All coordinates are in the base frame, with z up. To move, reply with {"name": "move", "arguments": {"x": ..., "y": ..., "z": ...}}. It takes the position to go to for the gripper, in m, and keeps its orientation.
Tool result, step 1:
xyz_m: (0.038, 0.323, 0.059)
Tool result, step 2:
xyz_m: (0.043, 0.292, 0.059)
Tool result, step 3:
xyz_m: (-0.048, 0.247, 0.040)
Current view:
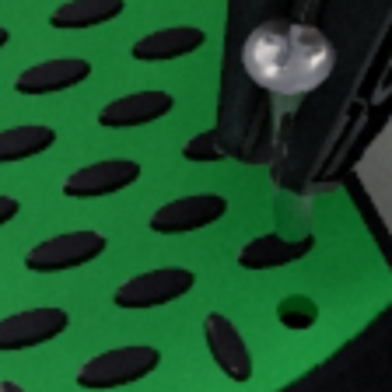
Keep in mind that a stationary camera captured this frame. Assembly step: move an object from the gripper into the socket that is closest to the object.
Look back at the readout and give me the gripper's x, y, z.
(-0.048, 0.247, 0.040)

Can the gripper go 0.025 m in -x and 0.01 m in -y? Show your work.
Now at (-0.048, 0.247, 0.040)
Move by (-0.025, -0.010, 0.000)
x: -0.048 - 0.025 = -0.073
y: 0.247 - 0.010 = 0.237
z: 0.040 + 0.000 = 0.040
Final answer: {"name": "move", "arguments": {"x": -0.073, "y": 0.237, "z": 0.040}}

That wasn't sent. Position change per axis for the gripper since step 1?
(-0.086, -0.076, -0.019)
